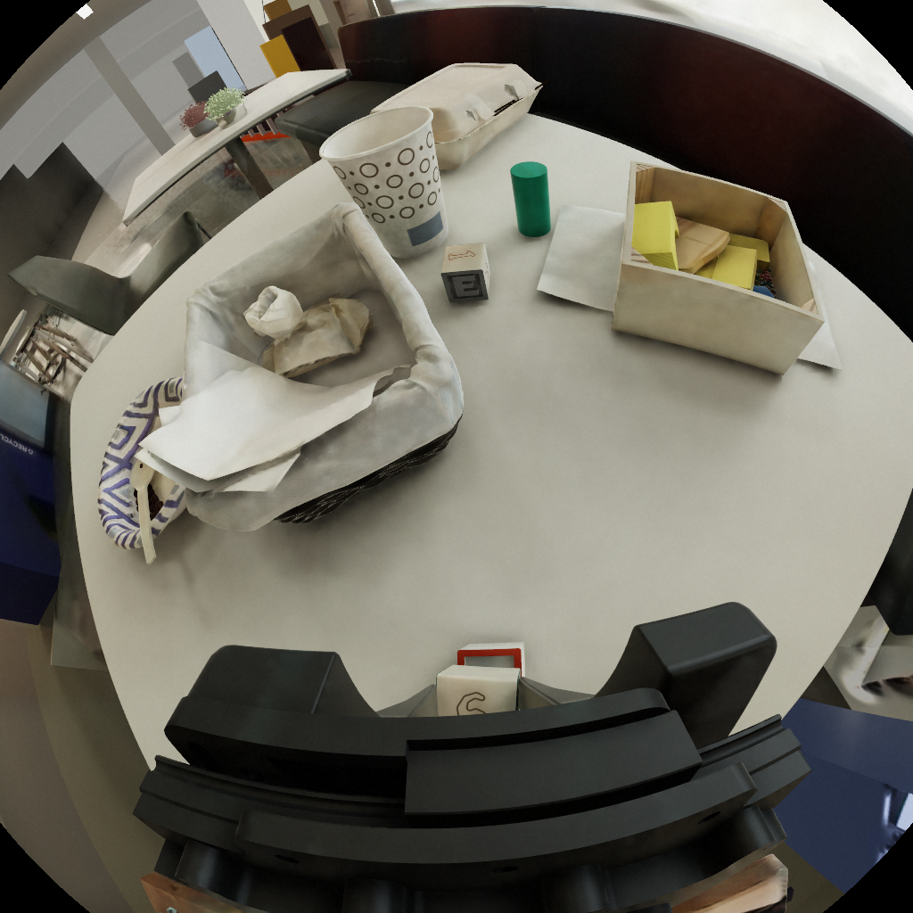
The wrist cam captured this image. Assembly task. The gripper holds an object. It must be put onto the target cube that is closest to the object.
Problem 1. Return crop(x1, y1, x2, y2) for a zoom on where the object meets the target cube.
crop(390, 590, 550, 750)
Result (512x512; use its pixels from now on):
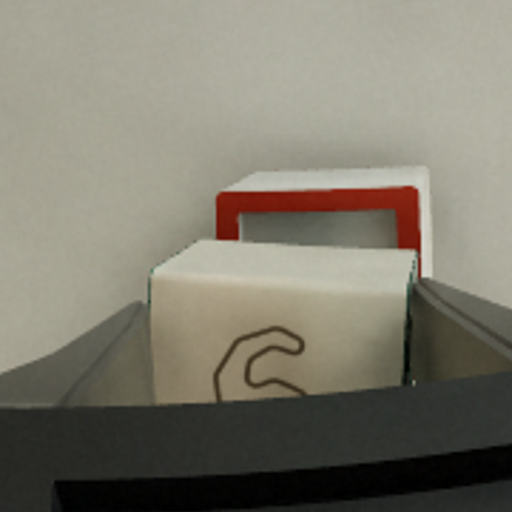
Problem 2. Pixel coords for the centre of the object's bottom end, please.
(304, 346)
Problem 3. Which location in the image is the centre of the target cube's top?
(318, 287)
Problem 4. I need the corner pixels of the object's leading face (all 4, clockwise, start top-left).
(201, 237), (420, 248), (409, 449), (191, 434)
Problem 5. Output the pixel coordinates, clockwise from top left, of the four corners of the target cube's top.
(213, 190), (420, 184), (425, 381), (219, 382)
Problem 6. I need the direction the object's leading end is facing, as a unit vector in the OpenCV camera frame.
[0.19, 0.36, 0.91]
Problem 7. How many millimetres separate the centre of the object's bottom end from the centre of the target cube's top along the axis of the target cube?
Hard to tell when looking along the axis: probably 0 to 19 mm. A side view would settle it.
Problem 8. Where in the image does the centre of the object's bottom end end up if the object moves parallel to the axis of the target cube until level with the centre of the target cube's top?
(313, 333)
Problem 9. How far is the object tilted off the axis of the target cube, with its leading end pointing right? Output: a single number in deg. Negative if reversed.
-1
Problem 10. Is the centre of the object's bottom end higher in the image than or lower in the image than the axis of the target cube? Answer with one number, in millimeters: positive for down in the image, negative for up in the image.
7.0
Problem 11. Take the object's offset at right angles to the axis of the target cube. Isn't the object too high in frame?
No
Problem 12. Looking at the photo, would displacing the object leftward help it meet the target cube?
No
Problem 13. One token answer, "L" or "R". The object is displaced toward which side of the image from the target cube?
L
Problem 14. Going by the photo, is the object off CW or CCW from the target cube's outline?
It's off 4° CW.
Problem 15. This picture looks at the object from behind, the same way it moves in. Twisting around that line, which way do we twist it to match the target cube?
Counterclockwise.
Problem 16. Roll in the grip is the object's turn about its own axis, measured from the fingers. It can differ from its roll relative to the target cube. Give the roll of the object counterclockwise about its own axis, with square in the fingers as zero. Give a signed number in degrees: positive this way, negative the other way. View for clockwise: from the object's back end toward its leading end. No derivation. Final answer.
-7
